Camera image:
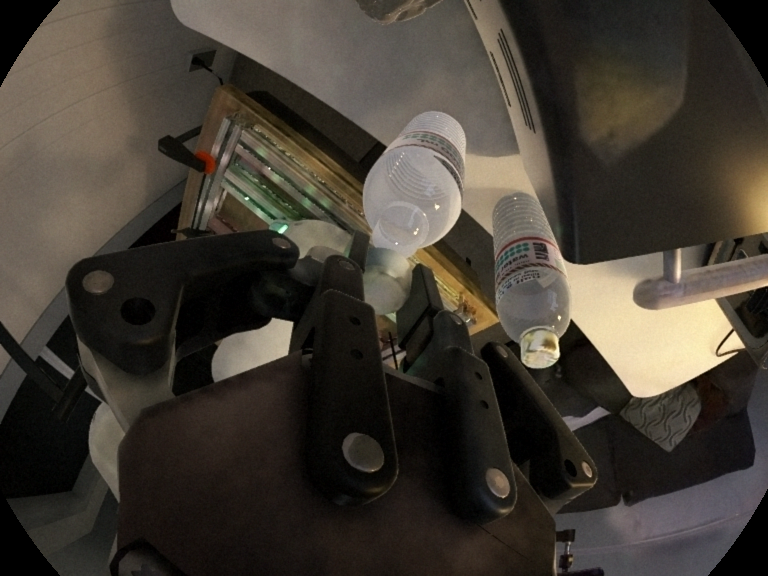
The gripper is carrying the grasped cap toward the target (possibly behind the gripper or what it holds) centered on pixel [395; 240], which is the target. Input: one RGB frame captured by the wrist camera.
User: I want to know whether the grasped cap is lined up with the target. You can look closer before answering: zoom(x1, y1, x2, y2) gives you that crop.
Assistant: zoom(350, 180, 460, 290)
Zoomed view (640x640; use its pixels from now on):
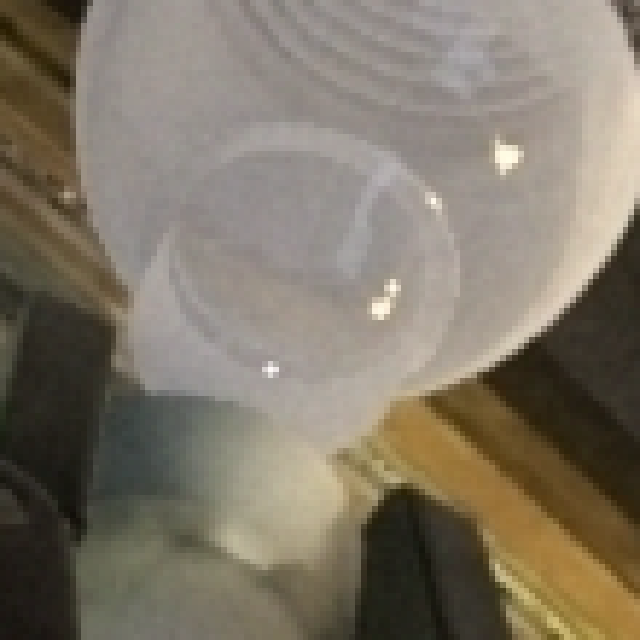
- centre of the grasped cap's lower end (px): (185, 541)
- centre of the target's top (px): (262, 351)
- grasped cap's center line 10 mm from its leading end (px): (163, 627)
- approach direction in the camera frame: [0.25, -0.68, 0.69]
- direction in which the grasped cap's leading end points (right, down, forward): [0.15, -0.66, 0.74]
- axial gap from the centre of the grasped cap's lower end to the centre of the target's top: 23.5 mm
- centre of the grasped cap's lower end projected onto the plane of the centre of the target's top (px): (254, 364)
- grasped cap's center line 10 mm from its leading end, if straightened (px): (149, 630)
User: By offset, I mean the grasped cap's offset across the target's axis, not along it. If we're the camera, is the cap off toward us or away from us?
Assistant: away from us
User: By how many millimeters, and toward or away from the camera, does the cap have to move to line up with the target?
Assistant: 1.7 mm toward the camera.
